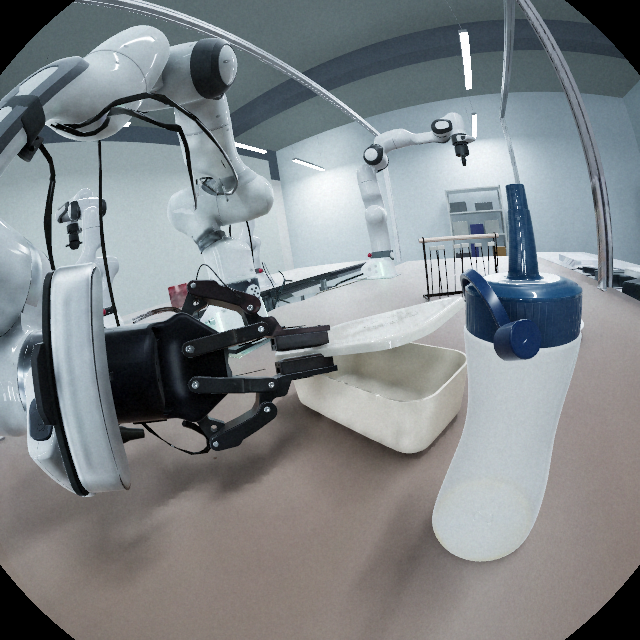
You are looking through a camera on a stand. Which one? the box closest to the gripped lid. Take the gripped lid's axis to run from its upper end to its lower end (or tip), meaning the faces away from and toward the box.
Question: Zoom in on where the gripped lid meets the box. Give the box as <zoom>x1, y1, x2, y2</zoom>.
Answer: <zoom>210, 180, 570, 540</zoom>
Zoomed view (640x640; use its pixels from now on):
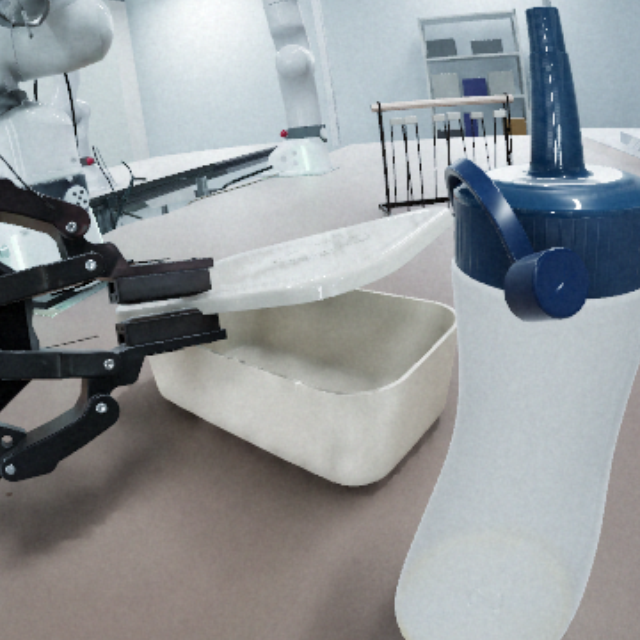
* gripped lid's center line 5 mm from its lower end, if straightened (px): (269, 265)
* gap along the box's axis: 29 mm
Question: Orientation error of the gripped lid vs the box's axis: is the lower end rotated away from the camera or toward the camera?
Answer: toward
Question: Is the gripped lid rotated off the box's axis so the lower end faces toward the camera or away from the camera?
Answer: toward
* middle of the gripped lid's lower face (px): (270, 274)
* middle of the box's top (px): (284, 315)
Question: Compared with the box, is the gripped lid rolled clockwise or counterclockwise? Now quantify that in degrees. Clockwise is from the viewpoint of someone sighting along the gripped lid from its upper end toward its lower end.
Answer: counterclockwise, 2.8°
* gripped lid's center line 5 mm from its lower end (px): (267, 265)
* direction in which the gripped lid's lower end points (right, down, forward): [0.34, 0.94, 0.06]
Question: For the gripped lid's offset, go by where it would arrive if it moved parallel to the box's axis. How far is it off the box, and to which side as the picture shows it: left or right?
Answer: 6 mm to the left
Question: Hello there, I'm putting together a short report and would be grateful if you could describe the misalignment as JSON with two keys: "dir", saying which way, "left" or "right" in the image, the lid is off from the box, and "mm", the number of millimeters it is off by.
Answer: {"dir": "left", "mm": 6}
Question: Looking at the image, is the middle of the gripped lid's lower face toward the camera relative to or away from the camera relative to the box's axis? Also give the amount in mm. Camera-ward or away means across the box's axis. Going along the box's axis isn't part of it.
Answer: Hard to tell from this view: somewhere between 14 mm toward and 2 mm toward. A closer look or another angle would help.
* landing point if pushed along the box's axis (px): (275, 321)
